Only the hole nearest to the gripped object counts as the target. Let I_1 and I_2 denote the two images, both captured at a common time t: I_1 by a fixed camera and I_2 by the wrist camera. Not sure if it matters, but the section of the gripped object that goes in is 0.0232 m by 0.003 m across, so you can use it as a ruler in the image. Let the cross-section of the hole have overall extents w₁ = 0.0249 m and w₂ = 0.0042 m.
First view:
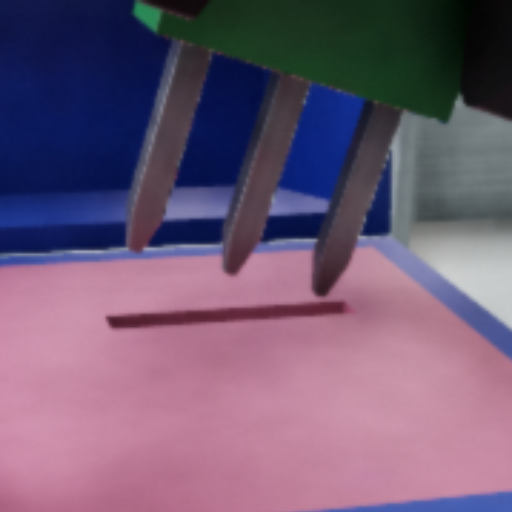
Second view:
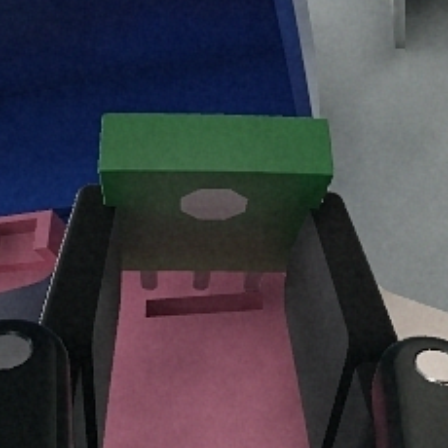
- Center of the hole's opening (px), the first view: [232, 314]
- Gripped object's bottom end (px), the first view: [228, 273]
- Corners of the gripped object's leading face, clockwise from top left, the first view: [123, 245], [322, 293], [328, 300], [127, 252]
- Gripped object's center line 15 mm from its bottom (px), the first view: [276, 124]
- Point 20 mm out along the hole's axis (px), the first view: [235, 104]
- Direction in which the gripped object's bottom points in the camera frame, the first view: [-0.31, 0.86, 0.41]
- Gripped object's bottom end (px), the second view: [199, 288]
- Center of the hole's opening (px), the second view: [203, 304]
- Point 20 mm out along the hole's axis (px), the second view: [175, 264]
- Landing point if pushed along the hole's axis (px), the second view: [203, 294]
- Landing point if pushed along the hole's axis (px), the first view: [228, 307]
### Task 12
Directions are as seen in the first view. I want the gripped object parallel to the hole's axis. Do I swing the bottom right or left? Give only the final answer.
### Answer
Right
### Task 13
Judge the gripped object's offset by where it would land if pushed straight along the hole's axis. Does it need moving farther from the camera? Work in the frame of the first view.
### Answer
No.
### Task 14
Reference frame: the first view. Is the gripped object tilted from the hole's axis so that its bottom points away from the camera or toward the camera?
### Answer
Toward
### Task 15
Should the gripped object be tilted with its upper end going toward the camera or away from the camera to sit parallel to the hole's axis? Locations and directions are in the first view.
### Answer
Toward
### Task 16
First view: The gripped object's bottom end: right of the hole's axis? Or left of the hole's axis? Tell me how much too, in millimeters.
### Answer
Left, 0.5 mm
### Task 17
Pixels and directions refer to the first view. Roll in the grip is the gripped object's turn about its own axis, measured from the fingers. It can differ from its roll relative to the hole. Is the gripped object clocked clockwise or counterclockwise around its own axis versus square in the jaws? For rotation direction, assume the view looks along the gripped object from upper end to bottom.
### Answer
Counterclockwise
